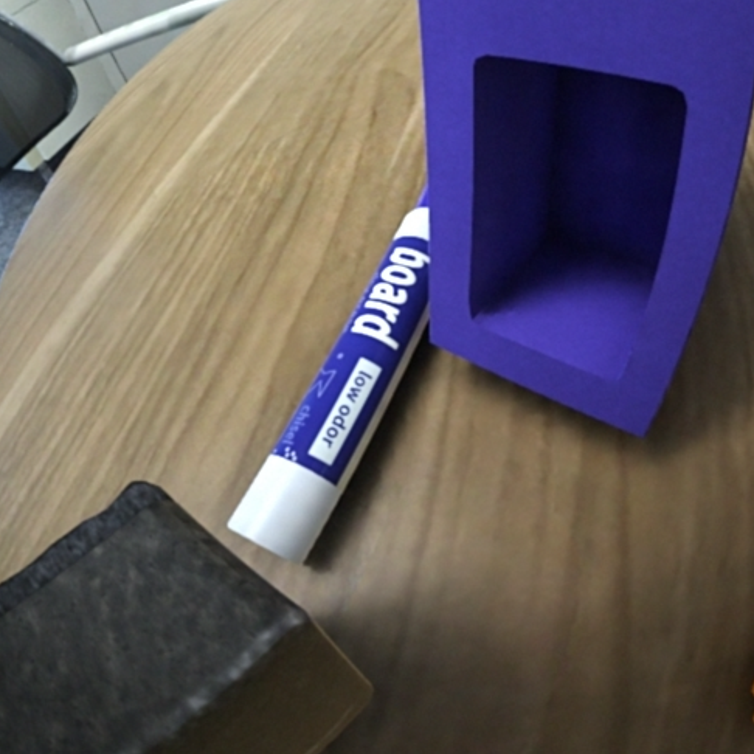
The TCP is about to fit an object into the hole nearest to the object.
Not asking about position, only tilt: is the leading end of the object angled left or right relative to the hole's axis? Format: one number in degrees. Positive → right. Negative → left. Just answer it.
-3.6
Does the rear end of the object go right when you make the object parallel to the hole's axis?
no
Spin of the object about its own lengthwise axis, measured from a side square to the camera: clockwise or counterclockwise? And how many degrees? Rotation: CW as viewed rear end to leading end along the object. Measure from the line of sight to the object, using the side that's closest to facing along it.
counterclockwise, 25.2 degrees
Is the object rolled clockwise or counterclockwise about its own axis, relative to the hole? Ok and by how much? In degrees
counterclockwise, 5.2 degrees
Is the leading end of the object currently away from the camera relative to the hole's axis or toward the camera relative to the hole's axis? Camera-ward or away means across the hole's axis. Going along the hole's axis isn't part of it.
away
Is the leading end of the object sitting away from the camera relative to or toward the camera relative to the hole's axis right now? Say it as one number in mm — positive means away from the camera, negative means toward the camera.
34
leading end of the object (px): (277, 605)
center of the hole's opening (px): (560, 233)
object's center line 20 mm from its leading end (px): (181, 692)
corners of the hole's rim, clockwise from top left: (471, 52), (692, 89), (620, 385), (467, 321)
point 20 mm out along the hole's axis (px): (500, 305)
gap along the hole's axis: 61 mm
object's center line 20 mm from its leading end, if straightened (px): (174, 686)
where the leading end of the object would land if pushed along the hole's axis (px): (505, 367)
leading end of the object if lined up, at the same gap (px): (254, 546)
